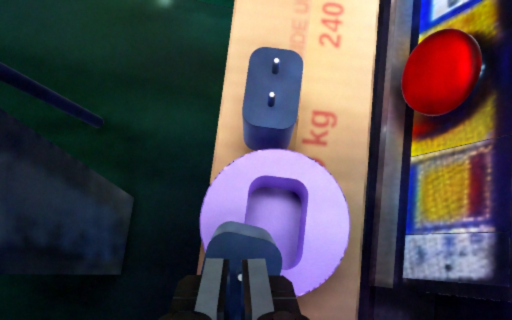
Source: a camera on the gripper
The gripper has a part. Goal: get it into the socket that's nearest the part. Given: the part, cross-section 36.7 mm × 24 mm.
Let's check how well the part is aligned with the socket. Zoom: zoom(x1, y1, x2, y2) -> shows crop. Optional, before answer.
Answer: zoom(110, 80, 350, 320)
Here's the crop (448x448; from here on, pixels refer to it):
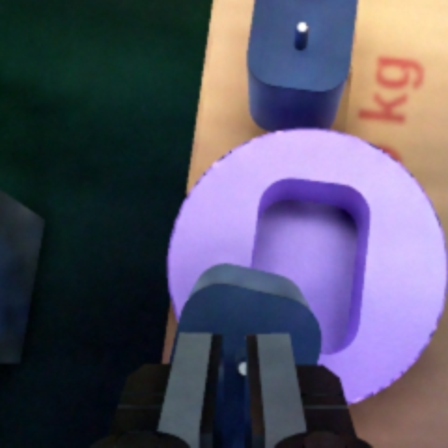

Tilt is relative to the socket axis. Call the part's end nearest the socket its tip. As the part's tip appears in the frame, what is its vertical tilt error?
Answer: Tip tilted up

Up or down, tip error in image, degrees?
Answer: Up 10°

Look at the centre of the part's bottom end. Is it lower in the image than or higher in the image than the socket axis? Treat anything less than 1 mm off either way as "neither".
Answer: Lower

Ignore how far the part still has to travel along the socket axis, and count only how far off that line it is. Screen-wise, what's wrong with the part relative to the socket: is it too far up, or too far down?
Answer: It's too far down on the screen.

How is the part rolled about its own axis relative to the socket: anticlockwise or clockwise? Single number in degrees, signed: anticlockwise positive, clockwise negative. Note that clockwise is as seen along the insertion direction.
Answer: -6

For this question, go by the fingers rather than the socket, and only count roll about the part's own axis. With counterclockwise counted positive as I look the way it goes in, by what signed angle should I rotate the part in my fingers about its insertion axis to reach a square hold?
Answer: 13°

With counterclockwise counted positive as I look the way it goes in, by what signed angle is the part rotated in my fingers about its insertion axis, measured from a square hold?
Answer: -13°

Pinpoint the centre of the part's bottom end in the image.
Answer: (236, 353)

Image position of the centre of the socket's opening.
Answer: (308, 264)

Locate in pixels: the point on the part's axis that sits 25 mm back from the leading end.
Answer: (235, 375)

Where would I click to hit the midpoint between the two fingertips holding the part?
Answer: (234, 411)

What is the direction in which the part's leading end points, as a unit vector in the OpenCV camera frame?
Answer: [-0.03, 0.04, 1.00]

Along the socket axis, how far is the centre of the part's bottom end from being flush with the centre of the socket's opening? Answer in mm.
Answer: Can't tell exactly when looking along the axis: about 0 to 16 mm. A side view would settle it.

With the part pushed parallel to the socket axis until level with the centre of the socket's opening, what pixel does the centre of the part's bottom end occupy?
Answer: (237, 353)

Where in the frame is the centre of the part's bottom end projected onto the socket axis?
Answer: (309, 262)
